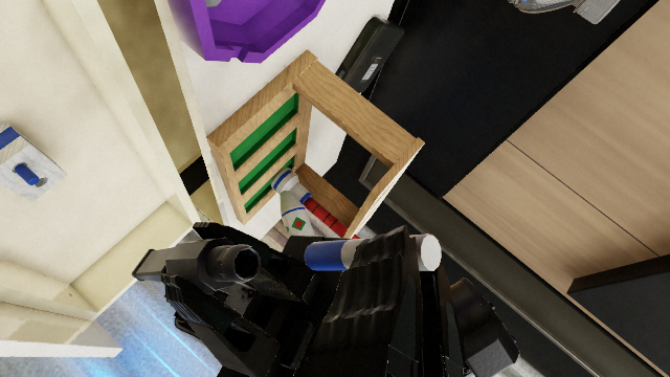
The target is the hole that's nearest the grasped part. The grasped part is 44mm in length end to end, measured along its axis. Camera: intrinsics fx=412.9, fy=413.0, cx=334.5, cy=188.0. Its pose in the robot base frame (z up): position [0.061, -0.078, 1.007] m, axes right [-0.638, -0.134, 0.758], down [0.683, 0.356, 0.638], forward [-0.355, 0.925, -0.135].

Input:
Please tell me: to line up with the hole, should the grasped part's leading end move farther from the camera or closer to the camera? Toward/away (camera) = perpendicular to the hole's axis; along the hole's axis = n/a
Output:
closer
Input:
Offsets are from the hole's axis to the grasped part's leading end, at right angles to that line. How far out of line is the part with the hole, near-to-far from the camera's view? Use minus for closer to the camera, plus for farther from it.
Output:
+2.0 mm
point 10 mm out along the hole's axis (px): (262, 262)
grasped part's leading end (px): (313, 256)
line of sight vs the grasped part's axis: 40 degrees
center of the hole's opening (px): (247, 263)
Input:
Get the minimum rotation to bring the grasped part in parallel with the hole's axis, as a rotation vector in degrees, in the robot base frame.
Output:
[-1, 0, -1]
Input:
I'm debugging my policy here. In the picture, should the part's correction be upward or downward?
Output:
Downward
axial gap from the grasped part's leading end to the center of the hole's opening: 34.9 mm
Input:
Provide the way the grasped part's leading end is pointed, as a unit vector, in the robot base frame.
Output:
[0.28, 0.80, -0.53]
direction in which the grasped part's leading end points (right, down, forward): [-0.68, 0.14, 0.72]
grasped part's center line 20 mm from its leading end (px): (359, 254)
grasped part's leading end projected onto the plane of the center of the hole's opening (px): (251, 258)
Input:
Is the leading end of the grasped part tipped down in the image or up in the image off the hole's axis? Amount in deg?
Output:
0 degrees
